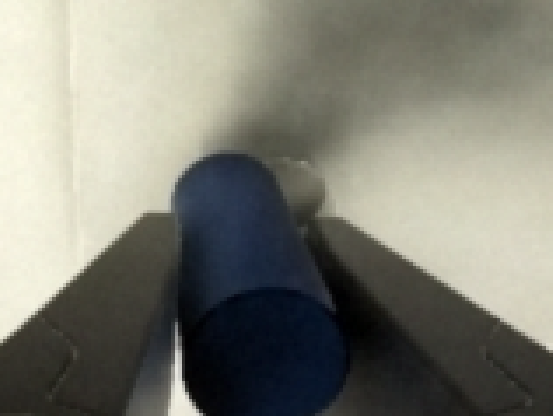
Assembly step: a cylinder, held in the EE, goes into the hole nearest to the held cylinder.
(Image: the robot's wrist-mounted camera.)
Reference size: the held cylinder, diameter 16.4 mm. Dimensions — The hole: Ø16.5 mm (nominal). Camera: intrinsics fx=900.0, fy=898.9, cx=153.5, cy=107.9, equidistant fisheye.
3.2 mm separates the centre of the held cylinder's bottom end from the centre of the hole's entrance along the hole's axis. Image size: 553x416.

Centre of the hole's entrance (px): [280, 213]
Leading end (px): [226, 205]
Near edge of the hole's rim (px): [277, 158]
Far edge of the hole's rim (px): [283, 265]
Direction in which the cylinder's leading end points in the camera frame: [0.00, -0.21, 0.98]
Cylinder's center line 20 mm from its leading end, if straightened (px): [225, 255]
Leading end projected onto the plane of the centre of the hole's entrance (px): [226, 198]
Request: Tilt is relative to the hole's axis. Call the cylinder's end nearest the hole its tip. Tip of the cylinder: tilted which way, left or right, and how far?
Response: 5° to the left
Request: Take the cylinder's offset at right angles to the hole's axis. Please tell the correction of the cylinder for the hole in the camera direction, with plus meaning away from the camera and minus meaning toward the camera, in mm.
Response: +3 mm
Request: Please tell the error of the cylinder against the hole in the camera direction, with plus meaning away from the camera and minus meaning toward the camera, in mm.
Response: -3 mm
